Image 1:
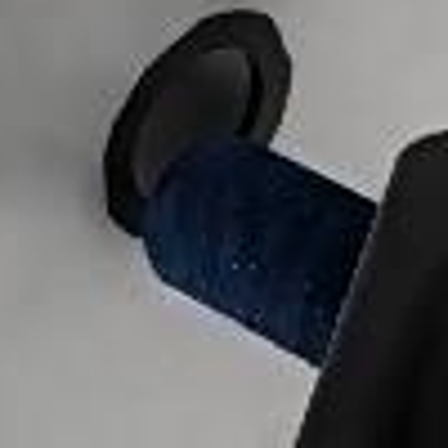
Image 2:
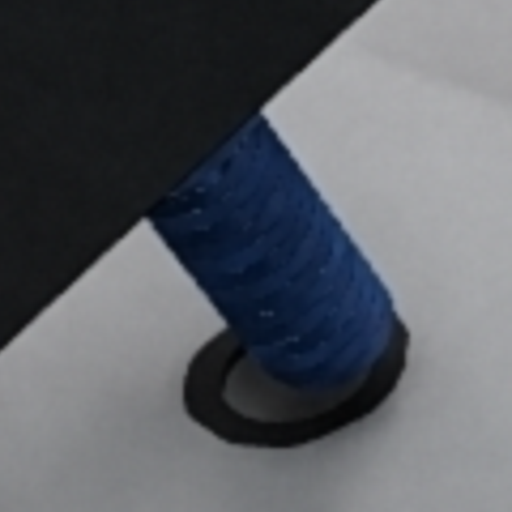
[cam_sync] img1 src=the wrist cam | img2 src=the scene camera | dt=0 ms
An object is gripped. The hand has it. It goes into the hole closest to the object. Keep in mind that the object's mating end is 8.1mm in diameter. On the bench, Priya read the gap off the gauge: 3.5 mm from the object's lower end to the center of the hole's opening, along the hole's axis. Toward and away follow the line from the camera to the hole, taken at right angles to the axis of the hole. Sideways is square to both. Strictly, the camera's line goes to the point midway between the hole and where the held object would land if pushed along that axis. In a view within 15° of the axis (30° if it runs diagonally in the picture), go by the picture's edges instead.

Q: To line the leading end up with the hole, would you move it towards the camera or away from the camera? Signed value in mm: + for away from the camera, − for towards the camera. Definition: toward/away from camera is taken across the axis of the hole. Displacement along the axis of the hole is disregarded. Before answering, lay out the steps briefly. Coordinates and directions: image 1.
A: Image 1: leading end at (208, 211), hole at (198, 126)
Image 2: leading end at (327, 333), hole at (296, 368)
Let g be the gap along the axis, d the offset away from image 1's camera, and s the offset downward in image 1
s ≈ 3.1 mm
In image 1 it looks 2.7 mm out along the axis: 0.83 g + 0.56 d - 0.01 s = 2.7
In image 2 it looks 2.2 mm across the axis (right is positive): 0.64 d + 0.77 s = 2.2
Solving: g = 3.5 mm, d = -0.3 mm
Answer: +0.3

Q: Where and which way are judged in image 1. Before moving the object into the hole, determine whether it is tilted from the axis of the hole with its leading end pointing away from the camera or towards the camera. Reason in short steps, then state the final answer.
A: If it were straight, the object would be seen about 57° from end-on
It's seen about 42° from end-on
Its back end leans 57 - 42 = 15° towards the camera, so its leading end points away from the camera
Answer: Away

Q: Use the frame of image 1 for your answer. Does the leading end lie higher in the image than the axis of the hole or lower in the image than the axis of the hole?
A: Lower

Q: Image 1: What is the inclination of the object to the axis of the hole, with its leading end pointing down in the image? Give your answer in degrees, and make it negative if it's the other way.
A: +6
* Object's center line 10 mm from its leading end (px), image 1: (336, 276)
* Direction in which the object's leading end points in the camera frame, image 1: [-0.57, -0.19, 0.80]
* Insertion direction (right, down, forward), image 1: [-0.66, -0.41, 0.63]
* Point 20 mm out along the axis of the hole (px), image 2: (209, 86)
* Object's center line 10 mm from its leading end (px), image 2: (247, 227)
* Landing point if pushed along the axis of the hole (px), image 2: (341, 380)
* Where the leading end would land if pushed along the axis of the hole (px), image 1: (159, 176)

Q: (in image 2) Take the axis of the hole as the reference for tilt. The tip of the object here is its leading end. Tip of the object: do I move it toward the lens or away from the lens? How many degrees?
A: Toward the lens, 8°

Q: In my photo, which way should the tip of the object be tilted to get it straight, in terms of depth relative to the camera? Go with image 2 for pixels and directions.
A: Toward the camera
